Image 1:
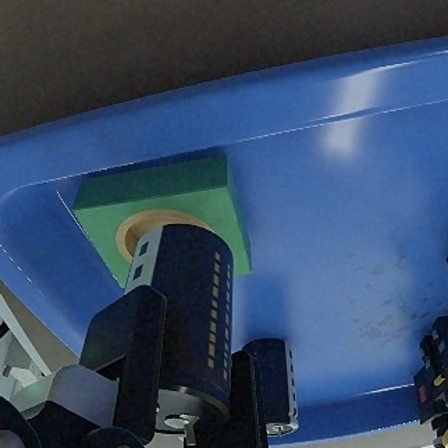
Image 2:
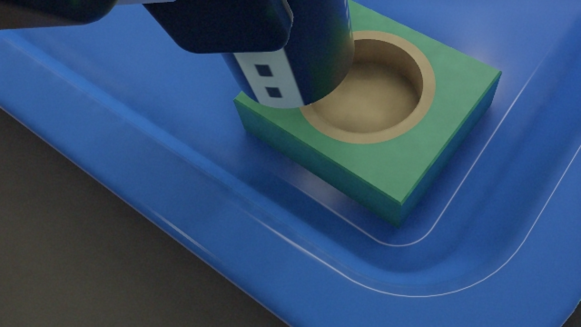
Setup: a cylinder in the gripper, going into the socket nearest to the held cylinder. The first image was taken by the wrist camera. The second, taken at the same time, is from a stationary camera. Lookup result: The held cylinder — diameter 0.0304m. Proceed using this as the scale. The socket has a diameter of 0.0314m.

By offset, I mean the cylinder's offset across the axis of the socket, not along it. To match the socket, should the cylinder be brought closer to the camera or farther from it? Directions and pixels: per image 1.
Farther
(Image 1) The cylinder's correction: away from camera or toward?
Away from the camera.
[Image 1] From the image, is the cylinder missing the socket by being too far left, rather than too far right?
No
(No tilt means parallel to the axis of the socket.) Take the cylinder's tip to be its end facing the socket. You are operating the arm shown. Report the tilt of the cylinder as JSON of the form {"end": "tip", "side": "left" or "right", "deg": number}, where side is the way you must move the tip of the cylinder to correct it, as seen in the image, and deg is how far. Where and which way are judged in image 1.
{"end": "tip", "side": "left", "deg": 3}
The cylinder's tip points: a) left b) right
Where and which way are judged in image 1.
b
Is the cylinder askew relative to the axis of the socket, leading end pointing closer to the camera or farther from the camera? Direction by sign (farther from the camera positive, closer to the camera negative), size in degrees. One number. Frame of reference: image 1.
6
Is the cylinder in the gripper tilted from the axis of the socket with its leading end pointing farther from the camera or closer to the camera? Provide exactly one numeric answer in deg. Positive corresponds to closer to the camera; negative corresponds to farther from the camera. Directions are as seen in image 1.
-6
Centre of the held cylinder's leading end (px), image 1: (184, 258)
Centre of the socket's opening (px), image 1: (166, 246)
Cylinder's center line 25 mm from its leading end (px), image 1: (174, 324)
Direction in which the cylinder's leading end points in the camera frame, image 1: [0.06, -0.53, 0.85]
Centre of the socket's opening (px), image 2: (363, 83)
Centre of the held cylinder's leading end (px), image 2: (292, 55)
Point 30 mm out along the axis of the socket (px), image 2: (361, 3)
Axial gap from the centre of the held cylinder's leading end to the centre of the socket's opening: 1.8 cm
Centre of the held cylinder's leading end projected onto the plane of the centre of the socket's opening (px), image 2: (301, 97)
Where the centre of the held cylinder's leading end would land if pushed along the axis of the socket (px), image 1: (187, 217)
